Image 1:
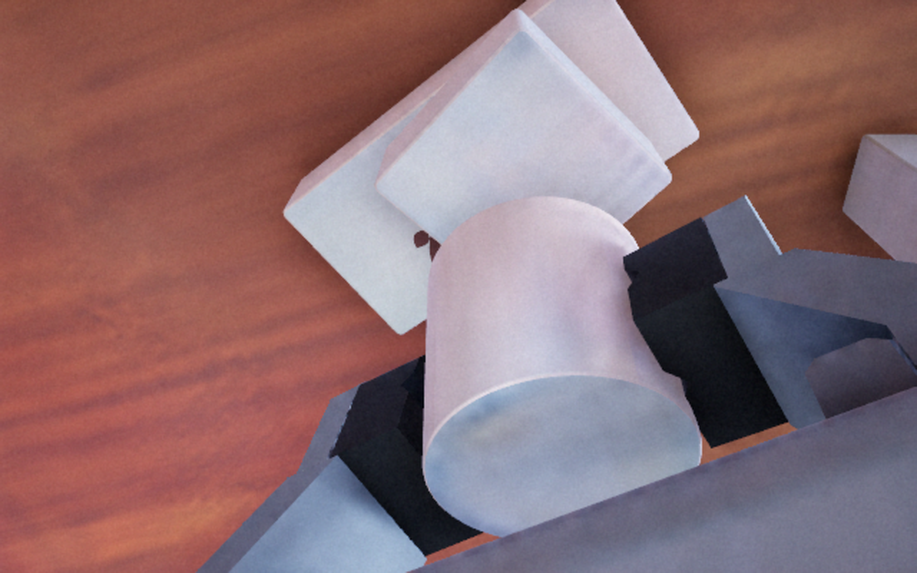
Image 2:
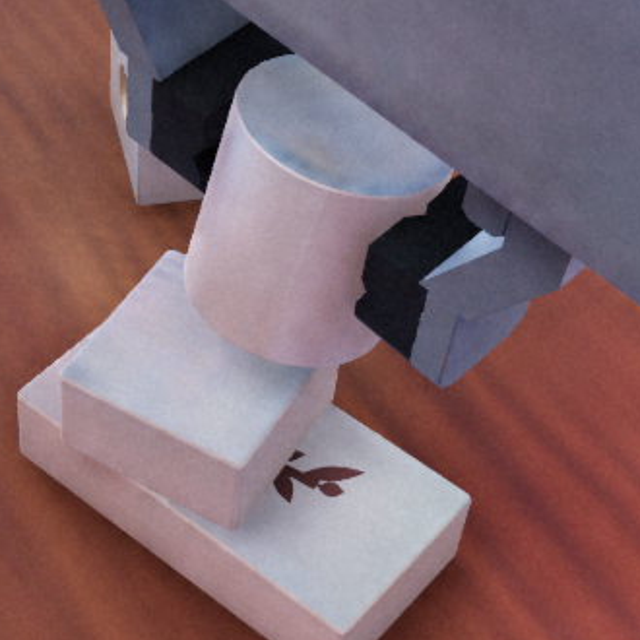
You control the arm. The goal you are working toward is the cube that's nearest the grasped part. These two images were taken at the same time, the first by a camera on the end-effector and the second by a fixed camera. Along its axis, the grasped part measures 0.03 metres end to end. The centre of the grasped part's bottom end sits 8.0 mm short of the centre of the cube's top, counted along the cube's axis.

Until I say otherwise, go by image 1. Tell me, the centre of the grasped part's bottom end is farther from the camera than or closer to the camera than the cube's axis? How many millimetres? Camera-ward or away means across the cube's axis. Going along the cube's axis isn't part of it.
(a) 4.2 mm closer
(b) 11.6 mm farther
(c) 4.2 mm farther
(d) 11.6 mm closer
b
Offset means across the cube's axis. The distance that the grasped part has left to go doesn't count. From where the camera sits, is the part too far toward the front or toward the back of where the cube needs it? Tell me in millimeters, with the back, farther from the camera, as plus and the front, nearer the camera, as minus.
+11.6 mm
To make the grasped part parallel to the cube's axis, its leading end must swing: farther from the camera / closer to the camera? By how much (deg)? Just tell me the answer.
farther, 11 deg
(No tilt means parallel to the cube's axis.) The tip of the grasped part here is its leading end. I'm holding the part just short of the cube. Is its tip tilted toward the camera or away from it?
Toward the camera.
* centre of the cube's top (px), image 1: (522, 183)
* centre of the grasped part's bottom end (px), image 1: (535, 285)
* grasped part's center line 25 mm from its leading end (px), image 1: (556, 432)
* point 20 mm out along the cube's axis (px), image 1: (531, 248)
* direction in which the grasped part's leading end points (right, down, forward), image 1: [-0.01, -0.65, 0.76]
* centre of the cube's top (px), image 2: (204, 350)
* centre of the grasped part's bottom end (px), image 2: (285, 292)
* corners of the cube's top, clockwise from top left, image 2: (169, 244), (348, 327), (242, 470), (54, 374)
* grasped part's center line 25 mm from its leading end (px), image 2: (337, 150)
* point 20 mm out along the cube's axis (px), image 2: (211, 249)
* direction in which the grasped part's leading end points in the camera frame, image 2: [-0.21, 0.70, 0.68]
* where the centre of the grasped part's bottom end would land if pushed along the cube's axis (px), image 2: (281, 331)
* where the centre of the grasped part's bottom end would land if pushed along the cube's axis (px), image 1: (531, 258)
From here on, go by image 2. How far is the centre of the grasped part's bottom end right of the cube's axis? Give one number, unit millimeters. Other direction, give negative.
10.4
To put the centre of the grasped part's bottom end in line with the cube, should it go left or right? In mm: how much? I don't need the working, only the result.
left, 10.4 mm
